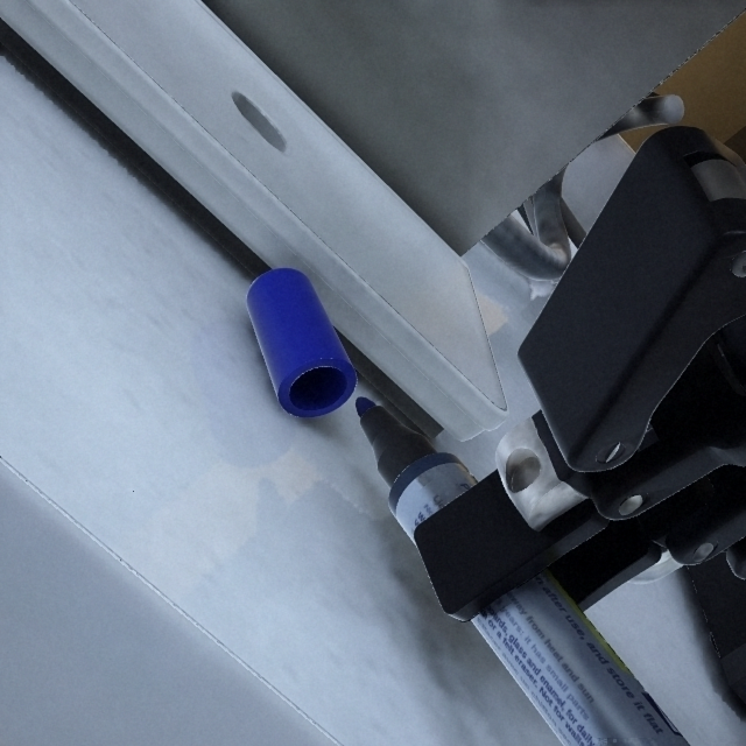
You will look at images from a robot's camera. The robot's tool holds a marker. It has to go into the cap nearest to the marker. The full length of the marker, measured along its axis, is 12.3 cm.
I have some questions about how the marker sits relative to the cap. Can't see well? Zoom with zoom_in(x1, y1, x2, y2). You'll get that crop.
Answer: zoom_in(250, 300, 470, 520)
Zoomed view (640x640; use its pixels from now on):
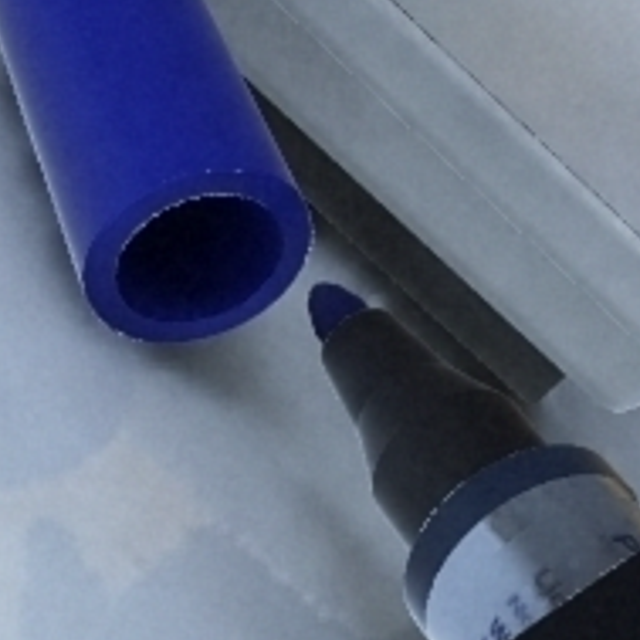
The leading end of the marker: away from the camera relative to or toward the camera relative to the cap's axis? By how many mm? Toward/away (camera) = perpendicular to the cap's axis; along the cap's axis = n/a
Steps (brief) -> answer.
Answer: Leading end at [316, 287], cap at [199, 259]
Gap along the axis ≈ 4.2 mm
Pushed straight in, it lands at [300, 250]
Its miss has a component of 31.5 px away from the camera
Scale that way ≈ 8.64 px/mm
Offset = 31.5 / 8.64 = 3.6 mm
=> 3.6 mm away
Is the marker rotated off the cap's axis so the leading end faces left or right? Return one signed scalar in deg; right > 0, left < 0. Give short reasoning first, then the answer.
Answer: Leading end at [316, 287]
30 mm back along its center line: [507, 535]
If it were straight, that would be at [439, 566]
The difference has a component of 75.6 px right
At about 13.59 px/mm, that's 75.6 / 13.59 = 5.6 mm
Its tail end leans asin(5.6 / 30) = 11° that way, so its leading end points left
=> -11
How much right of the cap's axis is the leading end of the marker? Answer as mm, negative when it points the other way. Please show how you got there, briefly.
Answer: Leading end at [316, 287], cap at [199, 259]
Gap along the axis ≈ 4.2 mm
Pushed straight in, it lands at [300, 250]
Its miss has a component of 95.8 px right
Scale that way ≈ 12.83 px/mm
Offset = 95.8 / 12.83 = 7.5 mm
=> 7.5
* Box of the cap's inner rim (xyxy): [115, 194, 283, 322]
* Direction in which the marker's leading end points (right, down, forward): [-0.48, -0.60, 0.65]
